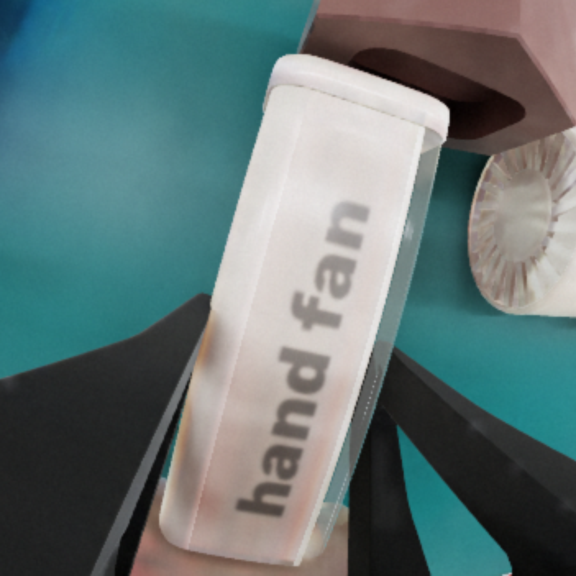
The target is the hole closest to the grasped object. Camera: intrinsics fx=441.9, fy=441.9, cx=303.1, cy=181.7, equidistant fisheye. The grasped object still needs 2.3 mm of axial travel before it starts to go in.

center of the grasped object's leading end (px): (355, 98)
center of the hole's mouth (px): (426, 100)
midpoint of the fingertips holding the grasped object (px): (288, 342)
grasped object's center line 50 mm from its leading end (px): (295, 327)
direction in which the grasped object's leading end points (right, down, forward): [0.26, -0.95, 0.16]
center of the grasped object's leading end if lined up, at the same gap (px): (424, 110)
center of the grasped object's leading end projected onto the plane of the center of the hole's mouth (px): (358, 88)

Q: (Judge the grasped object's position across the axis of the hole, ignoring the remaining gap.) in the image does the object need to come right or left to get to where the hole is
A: right

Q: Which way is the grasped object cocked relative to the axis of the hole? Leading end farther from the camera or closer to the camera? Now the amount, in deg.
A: closer, 1°

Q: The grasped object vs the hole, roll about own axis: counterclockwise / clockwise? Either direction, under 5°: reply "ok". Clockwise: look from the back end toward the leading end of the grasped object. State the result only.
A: ok

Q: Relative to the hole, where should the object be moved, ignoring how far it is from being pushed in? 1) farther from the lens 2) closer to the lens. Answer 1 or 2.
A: 2

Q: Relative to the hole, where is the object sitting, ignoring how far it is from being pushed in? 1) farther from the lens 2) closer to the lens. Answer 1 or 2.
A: 1
